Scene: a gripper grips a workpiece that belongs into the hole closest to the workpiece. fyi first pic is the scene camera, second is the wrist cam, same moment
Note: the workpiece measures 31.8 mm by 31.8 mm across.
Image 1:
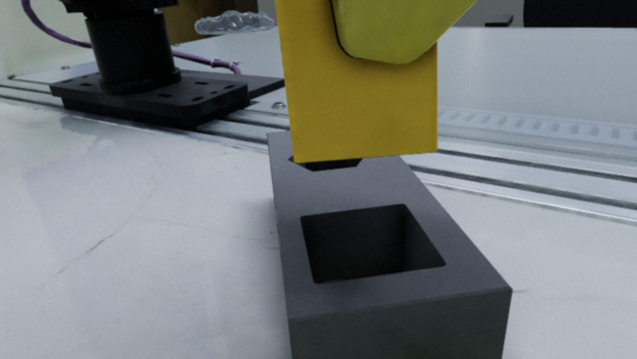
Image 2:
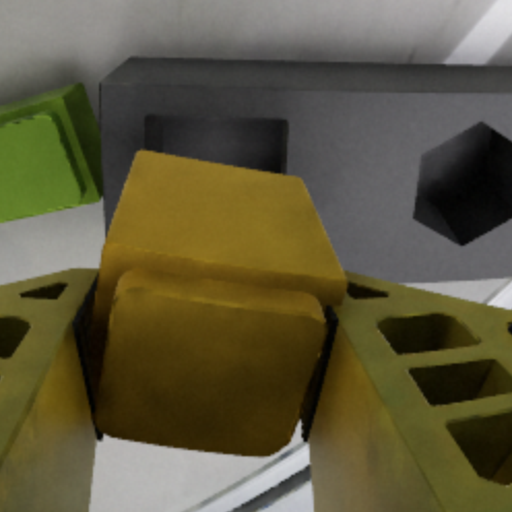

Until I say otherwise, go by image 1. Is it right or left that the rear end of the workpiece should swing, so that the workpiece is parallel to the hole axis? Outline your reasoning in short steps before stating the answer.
Leading end at (361, 139)
10 mm back along its center line: (359, 100)
If it were straight, that would be at (360, 100)
The difference has a component of 1.8 px left
At about 4.11 px/mm, that's 1.8 / 4.11 = 0.4 mm
Its rear end leans asin(0.4 / 10) = 2° that way, so its leading end points right
=> Right

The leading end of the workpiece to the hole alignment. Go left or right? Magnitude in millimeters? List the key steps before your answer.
Leading end at (361, 139), hole at (365, 238)
Gap along the axis ≈ 29.2 mm
Pushed straight in, it lands at (363, 237)
Its miss has a component of 2.2 px left
Scale that way ≈ 3.58 px/mm
Offset = 2.2 / 3.58 = 0.6 mm
=> 0.6 mm right

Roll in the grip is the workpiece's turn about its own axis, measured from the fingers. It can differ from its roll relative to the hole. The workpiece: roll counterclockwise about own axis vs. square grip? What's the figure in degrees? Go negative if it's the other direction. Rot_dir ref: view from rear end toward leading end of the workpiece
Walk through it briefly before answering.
Across its leading end, its midline runs from (299, 144) to (425, 134)
Square in the fingers, that would run from (299, 147) to (422, 131)
So it's rolled about 10° clockwise
=> -10

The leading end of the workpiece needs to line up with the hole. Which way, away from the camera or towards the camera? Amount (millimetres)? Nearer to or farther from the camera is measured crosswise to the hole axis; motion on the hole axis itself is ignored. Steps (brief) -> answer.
Image 1: leading end at (361, 139), hole at (365, 238)
Image 2: leading end at (205, 238), hole at (214, 184)
Let g be the gap along the axis, d the offset away from image 1's camera, and s the offset to the right in image 1
s ≈ -0.6 mm
In image 1 it looks 24.8 mm out along the axis: 0.84 g + 0.54 d = 24.8
In image 2 it looks 0.4 mm across the axis (right is positive): 1.0 d - 0.06 s = 0.4
Solving: g = 29.3 mm, d = 0.4 mm
=> 0.4 mm towards

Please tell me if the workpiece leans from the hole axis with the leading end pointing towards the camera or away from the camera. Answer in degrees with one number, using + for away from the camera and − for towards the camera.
-5

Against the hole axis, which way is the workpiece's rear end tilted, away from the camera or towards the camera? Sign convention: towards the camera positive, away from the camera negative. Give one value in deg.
-5

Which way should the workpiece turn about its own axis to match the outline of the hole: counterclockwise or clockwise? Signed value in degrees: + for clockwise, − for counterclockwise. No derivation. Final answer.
-10

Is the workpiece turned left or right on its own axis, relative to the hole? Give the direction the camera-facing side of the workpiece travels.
Left

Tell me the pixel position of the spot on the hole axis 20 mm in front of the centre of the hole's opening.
(364, 173)

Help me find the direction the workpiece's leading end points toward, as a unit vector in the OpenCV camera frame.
[0.09, 0.94, 0.34]

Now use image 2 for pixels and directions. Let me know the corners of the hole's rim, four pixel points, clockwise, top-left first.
(144, 114), (288, 119), (281, 248), (146, 241)

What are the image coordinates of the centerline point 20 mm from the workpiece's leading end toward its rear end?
(205, 292)

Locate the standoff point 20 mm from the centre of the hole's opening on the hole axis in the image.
(207, 220)

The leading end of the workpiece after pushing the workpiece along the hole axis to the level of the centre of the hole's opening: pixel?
(216, 182)
